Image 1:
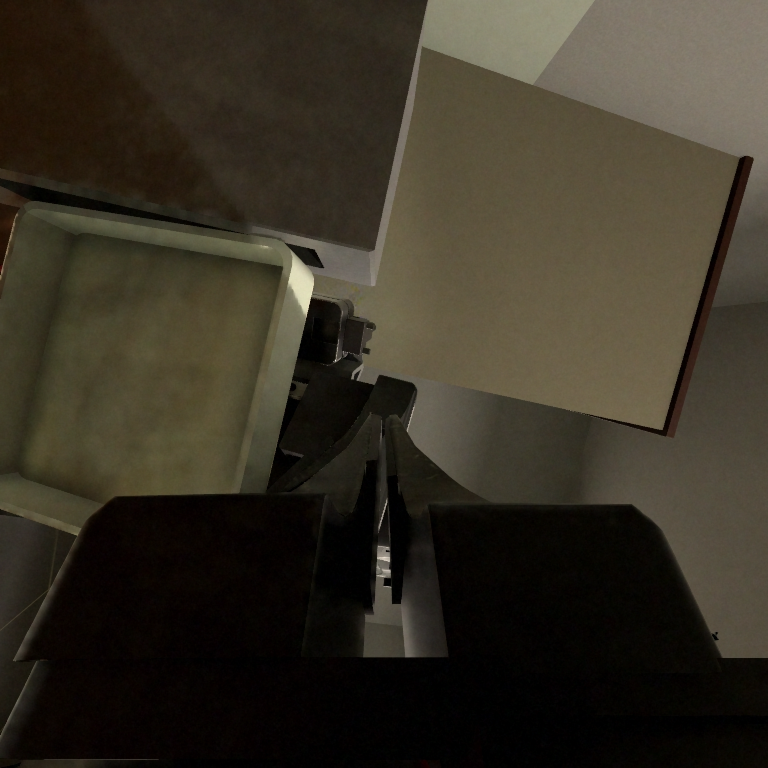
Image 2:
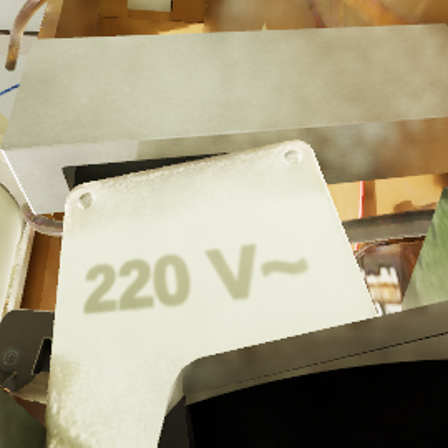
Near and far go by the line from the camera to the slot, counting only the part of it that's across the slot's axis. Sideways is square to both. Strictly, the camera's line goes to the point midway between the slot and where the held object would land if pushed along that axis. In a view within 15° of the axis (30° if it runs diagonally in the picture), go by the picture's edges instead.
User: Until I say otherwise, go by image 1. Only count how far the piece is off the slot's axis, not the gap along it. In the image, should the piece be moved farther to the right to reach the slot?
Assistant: No
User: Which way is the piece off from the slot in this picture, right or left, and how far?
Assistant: Right, 1.3 mm
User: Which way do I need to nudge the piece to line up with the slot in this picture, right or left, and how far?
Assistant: Left, 1.3 mm
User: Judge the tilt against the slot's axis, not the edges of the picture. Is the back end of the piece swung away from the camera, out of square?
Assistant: No
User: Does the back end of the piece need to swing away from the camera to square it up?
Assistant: Yes
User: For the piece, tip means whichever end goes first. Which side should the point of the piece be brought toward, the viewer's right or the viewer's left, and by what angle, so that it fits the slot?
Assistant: The viewer's left, 3°
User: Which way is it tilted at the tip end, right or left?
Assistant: right
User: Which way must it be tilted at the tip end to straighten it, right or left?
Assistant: left
